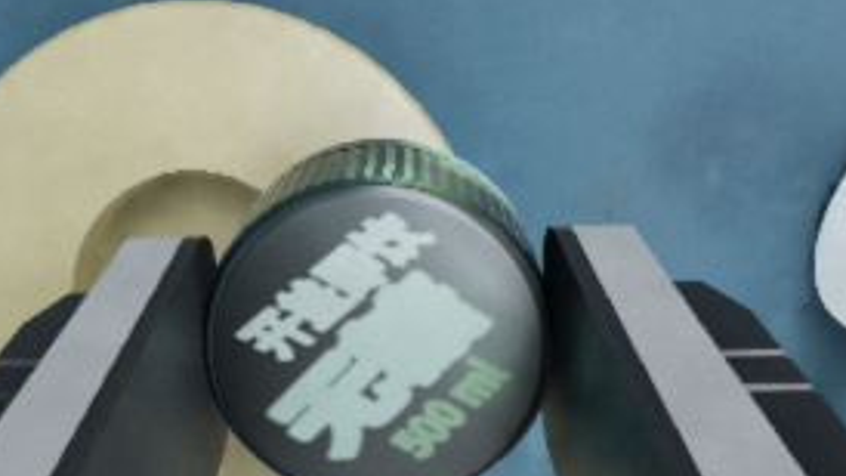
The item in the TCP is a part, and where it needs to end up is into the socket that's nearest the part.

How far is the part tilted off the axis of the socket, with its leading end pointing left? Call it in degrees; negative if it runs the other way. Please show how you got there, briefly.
Leading end at [381, 284]
10 mm back along its center line: [380, 326]
If it were straight, that would be at [381, 308]
The difference has a component of 0.6 px left
At about 11.06 px/mm, that's 0.6 / 11.06 = 0.1 mm
Its back end leans asin(0.1 / 10) = 1° that way, so its leading end points right
Final answer: -1
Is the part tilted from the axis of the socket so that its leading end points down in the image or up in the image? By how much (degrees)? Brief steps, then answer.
Leading end at [381, 284]
10 mm back along its center line: [380, 326]
If it were straight, that would be at [381, 308]
The difference has a component of 18.0 px down in the image
At about 10.93 px/mm, that's 18.0 / 10.93 = 1.6 mm
Its back end leans asin(1.6 / 10) = 9° that way, so its leading end points up in the image
Final answer: 9° up
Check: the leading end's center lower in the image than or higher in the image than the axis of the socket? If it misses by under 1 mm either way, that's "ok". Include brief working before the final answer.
Leading end at [381, 284], socket at [193, 294]
Gap along the axis ≈ 22.8 mm
Pushed straight in, it lands at [381, 245]
Its miss has a component of 51.2 px up in the image
Scale that way ≈ 7.63 px/mm
Offset = 51.2 / 7.63 = 6.7 mm
Final answer: higher
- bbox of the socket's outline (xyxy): [72, 170, 317, 416]
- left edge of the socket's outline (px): [72, 292]
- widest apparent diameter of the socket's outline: 248 px
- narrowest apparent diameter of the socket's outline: 241 px
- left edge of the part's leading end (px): [232, 281]
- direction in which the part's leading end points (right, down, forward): [0.07, -0.21, 0.98]
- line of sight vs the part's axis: 22°
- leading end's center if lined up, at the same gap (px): [145, 344]
